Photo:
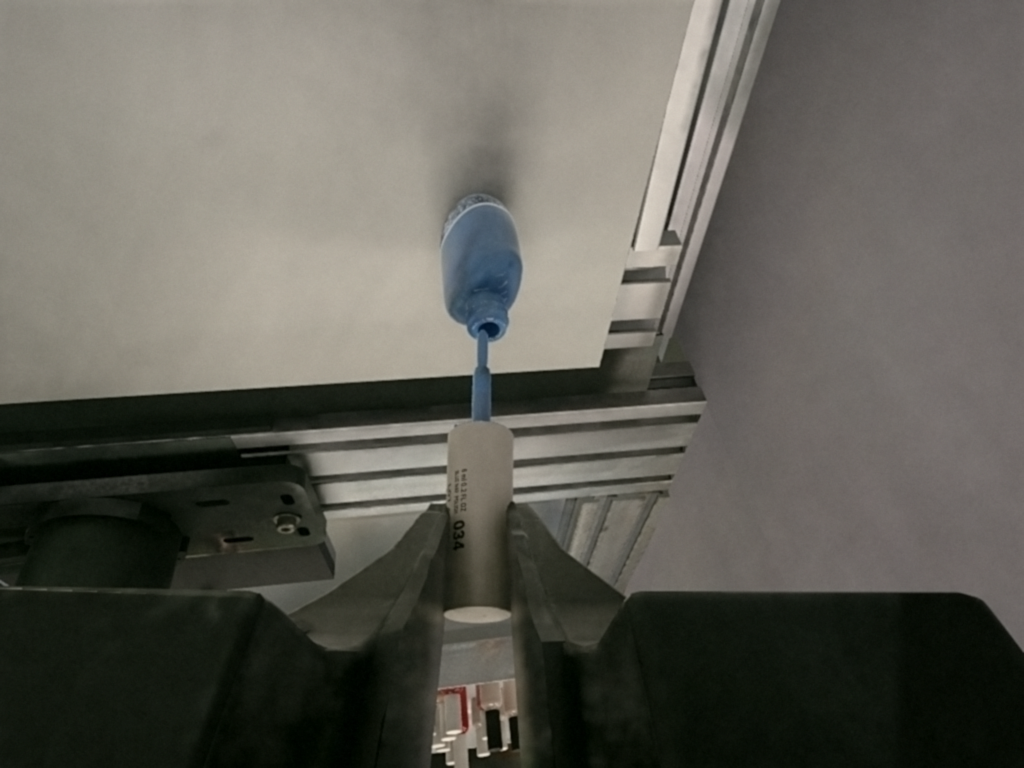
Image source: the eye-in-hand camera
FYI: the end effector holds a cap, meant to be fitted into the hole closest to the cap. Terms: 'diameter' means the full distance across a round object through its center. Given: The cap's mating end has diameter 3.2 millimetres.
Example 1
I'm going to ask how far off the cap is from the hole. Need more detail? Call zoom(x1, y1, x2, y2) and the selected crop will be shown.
zoom(440, 290, 580, 430)
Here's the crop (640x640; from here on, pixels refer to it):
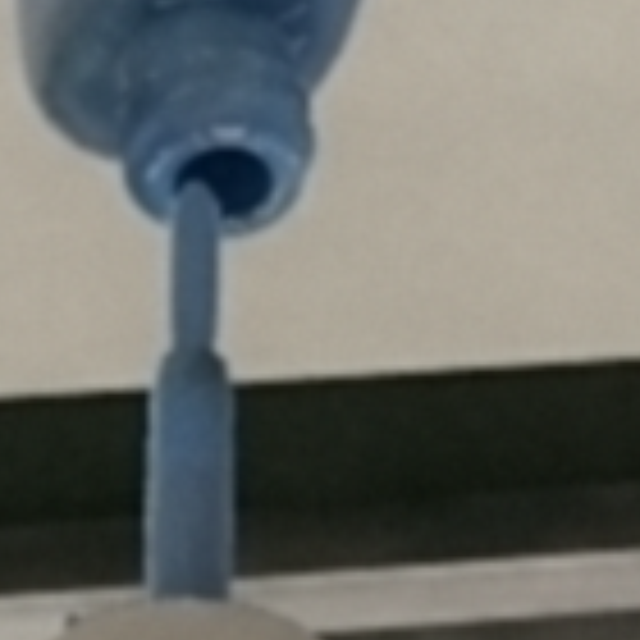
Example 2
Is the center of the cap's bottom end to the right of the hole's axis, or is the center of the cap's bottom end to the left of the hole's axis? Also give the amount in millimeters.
left, 1.7 mm
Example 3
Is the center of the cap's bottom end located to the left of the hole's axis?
yes
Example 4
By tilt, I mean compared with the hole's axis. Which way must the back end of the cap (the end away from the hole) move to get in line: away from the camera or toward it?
Toward it
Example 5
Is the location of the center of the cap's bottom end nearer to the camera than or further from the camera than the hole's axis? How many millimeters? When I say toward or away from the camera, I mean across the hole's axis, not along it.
nearer, 2.8 mm
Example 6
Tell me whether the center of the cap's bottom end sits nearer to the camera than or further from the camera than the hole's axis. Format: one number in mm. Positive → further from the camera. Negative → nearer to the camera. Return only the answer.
-2.8
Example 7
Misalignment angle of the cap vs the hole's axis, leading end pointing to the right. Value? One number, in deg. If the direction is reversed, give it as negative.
6.5
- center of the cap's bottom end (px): (196, 188)
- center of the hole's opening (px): (223, 184)
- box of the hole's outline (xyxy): [175, 149, 271, 218]
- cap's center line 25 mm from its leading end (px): (189, 530)
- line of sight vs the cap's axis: 51.6 deg
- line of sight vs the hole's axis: 44.4 deg
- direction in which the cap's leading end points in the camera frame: [-0.01, -0.83, 0.55]
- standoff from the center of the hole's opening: 2.9 mm
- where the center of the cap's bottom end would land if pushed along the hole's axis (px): (192, 156)
